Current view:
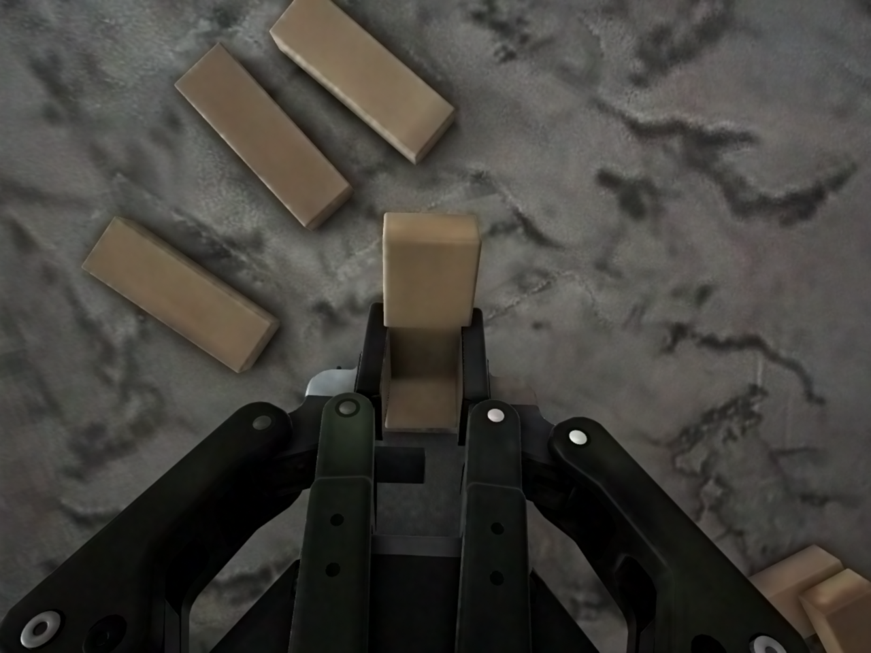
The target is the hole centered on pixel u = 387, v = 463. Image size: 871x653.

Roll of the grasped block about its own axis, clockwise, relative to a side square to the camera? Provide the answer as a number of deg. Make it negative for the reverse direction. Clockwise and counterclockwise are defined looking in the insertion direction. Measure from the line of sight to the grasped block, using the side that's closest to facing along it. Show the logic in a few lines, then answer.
Across its leading end, its midline runs from (385, 413) to (455, 412)
Square to the camera, that would run from (385, 411) to (455, 414)
So it's rolled about 4° counterclockwise
Answer: -4
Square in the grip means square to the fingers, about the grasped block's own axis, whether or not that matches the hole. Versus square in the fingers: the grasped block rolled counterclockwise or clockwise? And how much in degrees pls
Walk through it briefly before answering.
Across its leading end, its midline runs from (385, 413) to (455, 412)
Square in the fingers, that would run from (385, 411) to (455, 414)
So it's rolled about 4° counterclockwise
Answer: 4° counterclockwise
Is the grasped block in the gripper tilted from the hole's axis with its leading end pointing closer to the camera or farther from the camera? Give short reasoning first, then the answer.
Leading end at (420, 412)
50 mm back along its center line: (427, 302)
If it were straight, that would be at (426, 292)
The difference has a component of 8.9 px closer to the camera
At about 1.74 px/mm, that's 8.9 / 1.74 = 5.1 mm
Its tail end leans asin(5.1 / 50) = 6° that way, so its leading end points farther from the camera
Answer: Farther
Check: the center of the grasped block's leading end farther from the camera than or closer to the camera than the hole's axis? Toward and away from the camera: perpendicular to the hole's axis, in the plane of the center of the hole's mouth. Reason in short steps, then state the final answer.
Leading end at (420, 412), hole at (387, 463)
Gap along the axis ≈ 7.6 mm
Pushed straight in, it lands at (420, 427)
Its miss has a component of 36.3 px farther from the camera
Scale that way ≈ 2.17 px/mm
Offset = 36.3 / 2.17 = 16.7 mm
Answer: Farther
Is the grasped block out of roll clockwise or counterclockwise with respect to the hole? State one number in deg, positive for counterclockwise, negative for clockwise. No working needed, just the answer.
+3
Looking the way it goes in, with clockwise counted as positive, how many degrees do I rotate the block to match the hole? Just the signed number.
+3
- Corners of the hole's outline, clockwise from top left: (351, 445), (425, 447), (425, 483), (345, 481)
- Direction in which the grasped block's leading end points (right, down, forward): [-0.06, 0.76, 0.65]
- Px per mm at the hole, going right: 3.0
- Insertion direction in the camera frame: [-0.05, 0.82, 0.56]
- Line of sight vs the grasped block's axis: 40°
